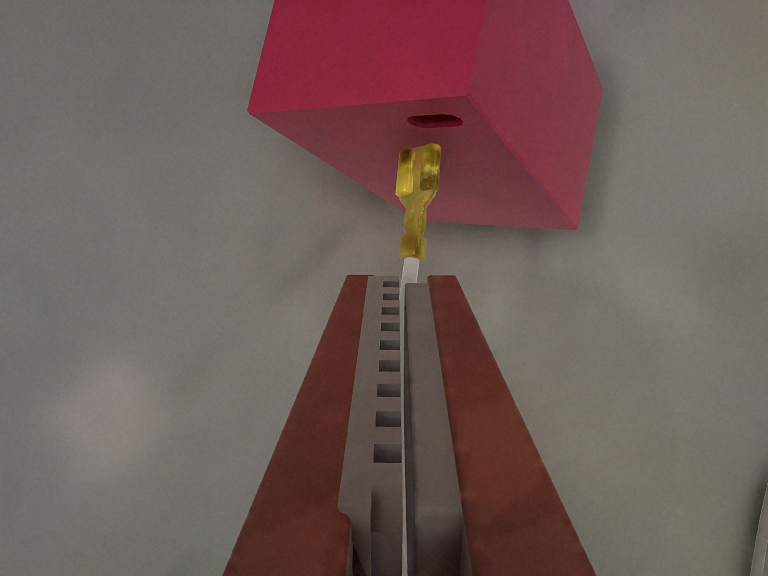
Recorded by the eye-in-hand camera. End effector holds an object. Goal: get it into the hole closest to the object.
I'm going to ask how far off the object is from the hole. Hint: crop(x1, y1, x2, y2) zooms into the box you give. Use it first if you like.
crop(270, 60, 530, 320)
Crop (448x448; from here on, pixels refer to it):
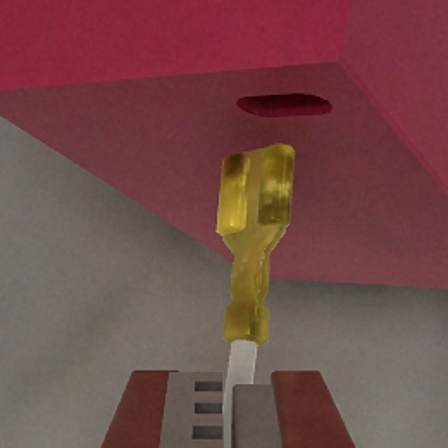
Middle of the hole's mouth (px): (283, 105)
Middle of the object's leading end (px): (258, 148)
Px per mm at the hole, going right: 12.0
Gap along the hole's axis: 1.6 mm
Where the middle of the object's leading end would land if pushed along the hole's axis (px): (261, 132)
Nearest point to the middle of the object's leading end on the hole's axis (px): (279, 123)
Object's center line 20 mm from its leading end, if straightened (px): (212, 362)
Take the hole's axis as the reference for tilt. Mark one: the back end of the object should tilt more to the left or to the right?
left
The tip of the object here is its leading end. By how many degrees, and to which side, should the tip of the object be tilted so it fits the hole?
9° to the right
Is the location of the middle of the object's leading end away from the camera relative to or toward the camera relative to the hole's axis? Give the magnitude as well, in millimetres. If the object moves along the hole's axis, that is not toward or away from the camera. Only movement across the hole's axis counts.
Away, 6.6 mm
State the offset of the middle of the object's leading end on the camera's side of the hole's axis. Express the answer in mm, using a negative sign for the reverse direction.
-6.6
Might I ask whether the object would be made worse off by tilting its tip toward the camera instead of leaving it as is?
No
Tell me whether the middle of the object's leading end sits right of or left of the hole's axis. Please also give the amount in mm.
Left, 1.4 mm
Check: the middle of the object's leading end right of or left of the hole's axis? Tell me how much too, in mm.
Left, 1.4 mm
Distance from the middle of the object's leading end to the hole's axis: 6.8 mm
